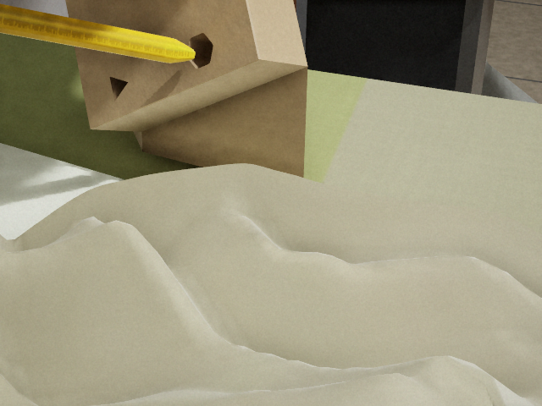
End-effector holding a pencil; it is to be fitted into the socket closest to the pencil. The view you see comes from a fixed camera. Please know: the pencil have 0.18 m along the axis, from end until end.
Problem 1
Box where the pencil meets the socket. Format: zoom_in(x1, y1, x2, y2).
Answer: zoom_in(120, 0, 260, 140)
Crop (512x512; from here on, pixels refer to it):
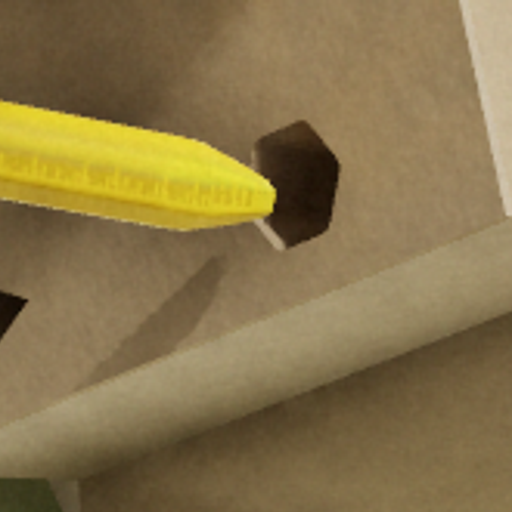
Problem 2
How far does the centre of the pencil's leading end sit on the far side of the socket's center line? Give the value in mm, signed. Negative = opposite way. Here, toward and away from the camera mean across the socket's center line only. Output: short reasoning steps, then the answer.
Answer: Leading end at (267, 200), socket at (291, 185)
Gap along the axis ≈ 1.7 mm
Pushed straight in, it lands at (279, 202)
Its miss has a component of 9.5 px away from the camera
Scale that way ≈ 8.81 px/mm
Offset = 9.5 / 8.81 = 1.1 mm
Answer: 1.1
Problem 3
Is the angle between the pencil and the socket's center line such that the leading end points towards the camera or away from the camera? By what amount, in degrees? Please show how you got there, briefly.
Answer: If it were straight, the pencil would be seen about 41° from end-on
It's seen about 55° from end-on
Its rear end leans 55 - 41 = 14° away from the camera, so its leading end points towards the camera
Answer: 14 deg towards
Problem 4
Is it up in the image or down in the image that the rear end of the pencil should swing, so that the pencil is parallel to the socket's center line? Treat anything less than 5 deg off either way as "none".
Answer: none
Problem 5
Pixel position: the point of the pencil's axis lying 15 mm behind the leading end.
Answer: (123, 173)
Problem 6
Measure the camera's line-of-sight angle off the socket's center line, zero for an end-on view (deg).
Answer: 40
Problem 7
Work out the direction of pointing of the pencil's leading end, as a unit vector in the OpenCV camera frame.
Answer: [0.76, 0.06, 0.65]
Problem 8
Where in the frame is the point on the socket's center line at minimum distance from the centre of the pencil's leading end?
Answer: (279, 183)
